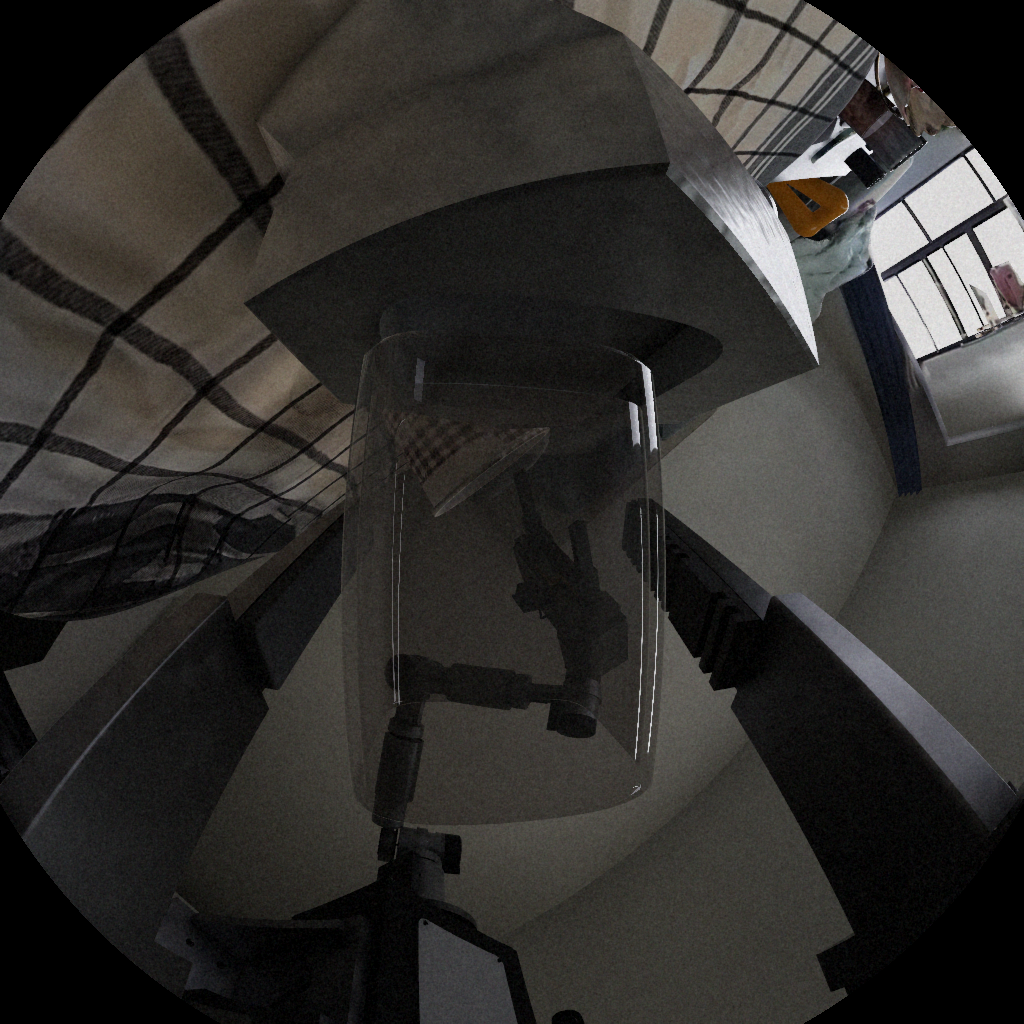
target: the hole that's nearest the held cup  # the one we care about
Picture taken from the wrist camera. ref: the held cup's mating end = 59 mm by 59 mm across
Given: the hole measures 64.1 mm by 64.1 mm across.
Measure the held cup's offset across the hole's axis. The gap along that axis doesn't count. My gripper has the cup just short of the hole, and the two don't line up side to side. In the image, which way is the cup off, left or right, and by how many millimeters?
Left, 9 mm

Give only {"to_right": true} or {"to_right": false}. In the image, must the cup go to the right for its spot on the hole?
{"to_right": true}

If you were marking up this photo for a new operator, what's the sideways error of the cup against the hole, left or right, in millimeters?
Left, 9 mm

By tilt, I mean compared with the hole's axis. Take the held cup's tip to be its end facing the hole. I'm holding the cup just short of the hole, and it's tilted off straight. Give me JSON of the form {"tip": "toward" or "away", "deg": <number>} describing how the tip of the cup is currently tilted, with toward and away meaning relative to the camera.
{"tip": "away", "deg": 4}

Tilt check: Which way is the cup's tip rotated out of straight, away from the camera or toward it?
The tip is rotated 4° away from the camera.

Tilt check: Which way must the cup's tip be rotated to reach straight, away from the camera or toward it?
The tip must be rotated 4° toward the camera.

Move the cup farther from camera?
No

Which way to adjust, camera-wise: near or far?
Near.
